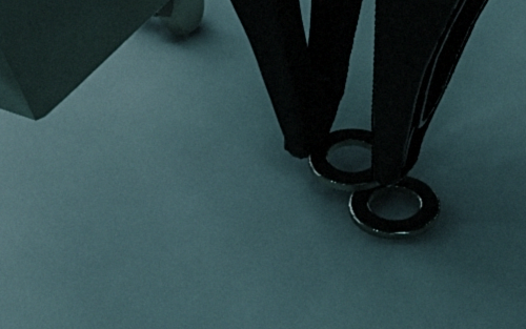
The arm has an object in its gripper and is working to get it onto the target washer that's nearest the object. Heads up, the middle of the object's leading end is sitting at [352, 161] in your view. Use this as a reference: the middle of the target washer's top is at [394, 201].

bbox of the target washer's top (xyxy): [348, 173, 441, 233]
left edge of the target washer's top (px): [348, 201]
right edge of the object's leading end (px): [396, 162]
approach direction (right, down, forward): [0.06, 0.75, 0.66]
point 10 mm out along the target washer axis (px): [396, 164]
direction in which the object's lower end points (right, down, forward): [0.04, 0.71, 0.71]
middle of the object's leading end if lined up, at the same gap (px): [394, 191]
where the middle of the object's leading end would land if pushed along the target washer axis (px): [352, 171]

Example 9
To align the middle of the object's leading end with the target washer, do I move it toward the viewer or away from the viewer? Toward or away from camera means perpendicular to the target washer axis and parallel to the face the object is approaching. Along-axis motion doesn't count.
toward

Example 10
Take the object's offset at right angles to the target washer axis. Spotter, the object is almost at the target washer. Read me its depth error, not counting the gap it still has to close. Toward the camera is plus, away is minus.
-10.2 mm

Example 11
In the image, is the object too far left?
Yes

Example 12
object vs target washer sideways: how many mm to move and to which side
9.3 mm, right

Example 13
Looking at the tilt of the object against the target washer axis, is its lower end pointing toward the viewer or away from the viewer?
away

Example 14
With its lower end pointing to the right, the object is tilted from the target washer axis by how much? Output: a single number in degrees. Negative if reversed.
-1
